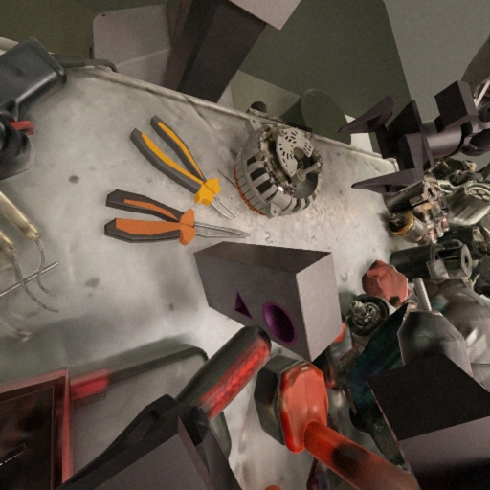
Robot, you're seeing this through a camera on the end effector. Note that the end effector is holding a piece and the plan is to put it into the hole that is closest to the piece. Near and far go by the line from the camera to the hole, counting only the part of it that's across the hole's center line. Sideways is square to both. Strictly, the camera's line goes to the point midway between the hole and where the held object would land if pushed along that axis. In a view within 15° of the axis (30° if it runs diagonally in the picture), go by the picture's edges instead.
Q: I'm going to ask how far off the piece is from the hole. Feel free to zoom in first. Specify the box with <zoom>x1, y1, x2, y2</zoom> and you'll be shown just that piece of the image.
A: <zoom>160, 240, 360, 440</zoom>
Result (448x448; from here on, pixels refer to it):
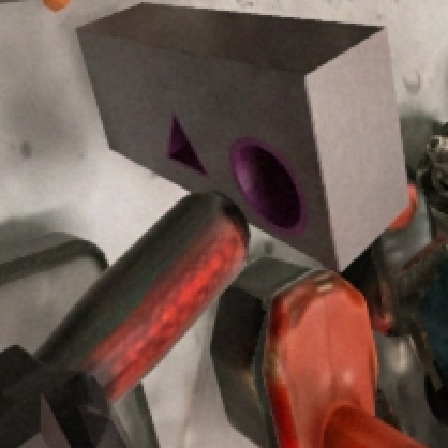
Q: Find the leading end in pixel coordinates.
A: [227, 215]
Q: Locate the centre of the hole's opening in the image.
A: [266, 186]
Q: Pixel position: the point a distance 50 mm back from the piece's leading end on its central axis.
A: [123, 332]
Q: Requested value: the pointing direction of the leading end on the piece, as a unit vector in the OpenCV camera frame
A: [0.64, -0.43, 0.64]
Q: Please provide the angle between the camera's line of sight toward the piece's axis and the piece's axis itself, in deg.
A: 61°
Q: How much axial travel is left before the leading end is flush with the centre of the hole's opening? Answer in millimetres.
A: 22 mm
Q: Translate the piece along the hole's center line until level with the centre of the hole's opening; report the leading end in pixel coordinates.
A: [270, 183]
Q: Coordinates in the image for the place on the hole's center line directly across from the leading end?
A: [224, 217]
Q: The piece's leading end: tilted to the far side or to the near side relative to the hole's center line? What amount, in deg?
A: Far side, 2°
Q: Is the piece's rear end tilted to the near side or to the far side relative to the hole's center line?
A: Near side
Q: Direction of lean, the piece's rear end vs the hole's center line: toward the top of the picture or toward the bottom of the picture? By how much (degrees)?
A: Down, 10°
